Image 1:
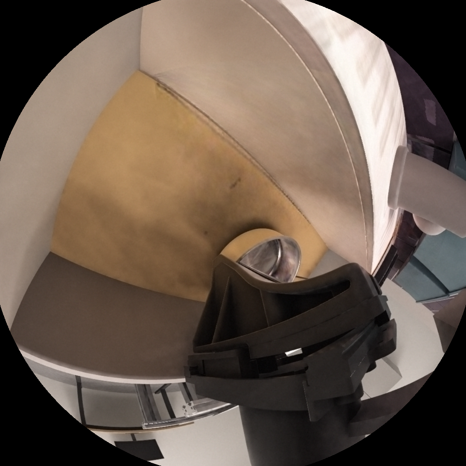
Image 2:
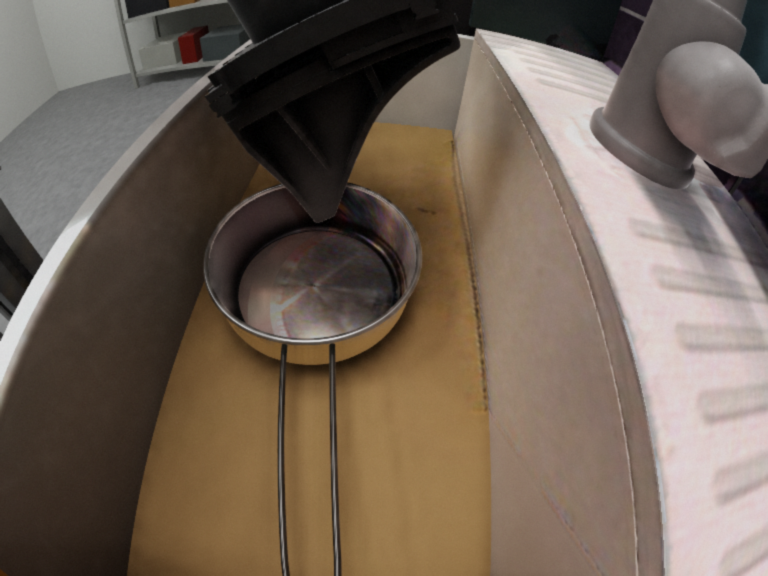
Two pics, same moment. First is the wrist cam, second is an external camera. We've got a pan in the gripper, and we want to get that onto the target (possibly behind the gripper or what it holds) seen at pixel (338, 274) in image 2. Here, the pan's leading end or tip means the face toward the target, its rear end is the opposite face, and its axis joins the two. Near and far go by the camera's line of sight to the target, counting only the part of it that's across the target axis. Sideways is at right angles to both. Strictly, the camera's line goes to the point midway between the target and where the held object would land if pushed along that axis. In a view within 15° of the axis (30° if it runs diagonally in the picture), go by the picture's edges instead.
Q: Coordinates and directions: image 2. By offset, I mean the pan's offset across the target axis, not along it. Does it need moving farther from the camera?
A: Yes.

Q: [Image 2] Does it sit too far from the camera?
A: No.

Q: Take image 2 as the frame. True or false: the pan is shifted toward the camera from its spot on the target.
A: True

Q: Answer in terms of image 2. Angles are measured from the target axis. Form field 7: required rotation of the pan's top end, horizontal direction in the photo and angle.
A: Left, 2°

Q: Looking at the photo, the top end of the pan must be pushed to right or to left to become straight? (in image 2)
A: left

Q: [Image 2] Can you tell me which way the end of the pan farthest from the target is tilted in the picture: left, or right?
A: Right

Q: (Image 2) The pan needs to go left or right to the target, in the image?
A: Right
